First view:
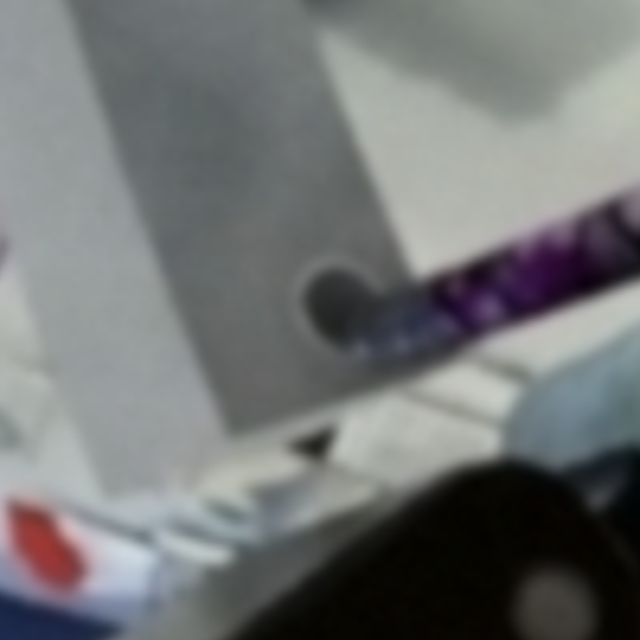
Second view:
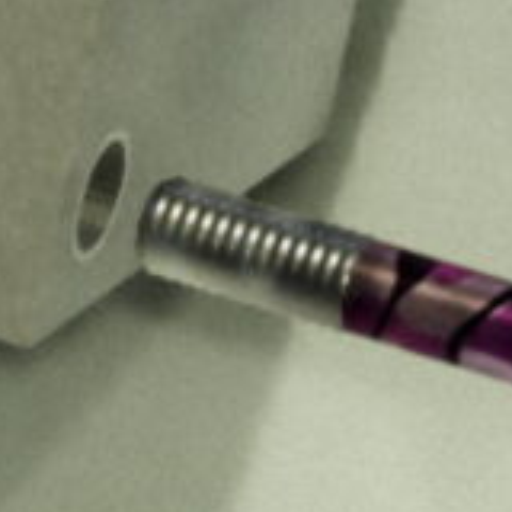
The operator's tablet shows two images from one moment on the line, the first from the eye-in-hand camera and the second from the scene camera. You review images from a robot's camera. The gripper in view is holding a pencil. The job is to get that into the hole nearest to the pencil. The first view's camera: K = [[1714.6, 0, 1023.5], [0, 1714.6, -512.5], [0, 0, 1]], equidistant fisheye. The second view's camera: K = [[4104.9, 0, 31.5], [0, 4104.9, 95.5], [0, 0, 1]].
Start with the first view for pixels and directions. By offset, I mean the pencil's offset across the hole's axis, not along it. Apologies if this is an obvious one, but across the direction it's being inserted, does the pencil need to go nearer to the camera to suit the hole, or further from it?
further
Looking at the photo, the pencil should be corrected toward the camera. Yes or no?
No
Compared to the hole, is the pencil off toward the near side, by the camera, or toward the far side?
Toward the near side, 1.9 mm.
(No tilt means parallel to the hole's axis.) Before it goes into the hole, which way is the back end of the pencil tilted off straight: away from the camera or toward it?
The back end is tilted 3° toward the camera.
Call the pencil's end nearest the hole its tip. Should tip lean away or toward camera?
toward
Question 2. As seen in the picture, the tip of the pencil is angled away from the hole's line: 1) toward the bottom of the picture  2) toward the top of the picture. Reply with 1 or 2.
2
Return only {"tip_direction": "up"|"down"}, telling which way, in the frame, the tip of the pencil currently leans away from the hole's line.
{"tip_direction": "up"}
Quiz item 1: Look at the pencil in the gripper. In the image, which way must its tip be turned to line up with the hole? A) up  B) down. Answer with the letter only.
B
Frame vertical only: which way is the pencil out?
Toward the bottom
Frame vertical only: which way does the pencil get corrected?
Toward the top
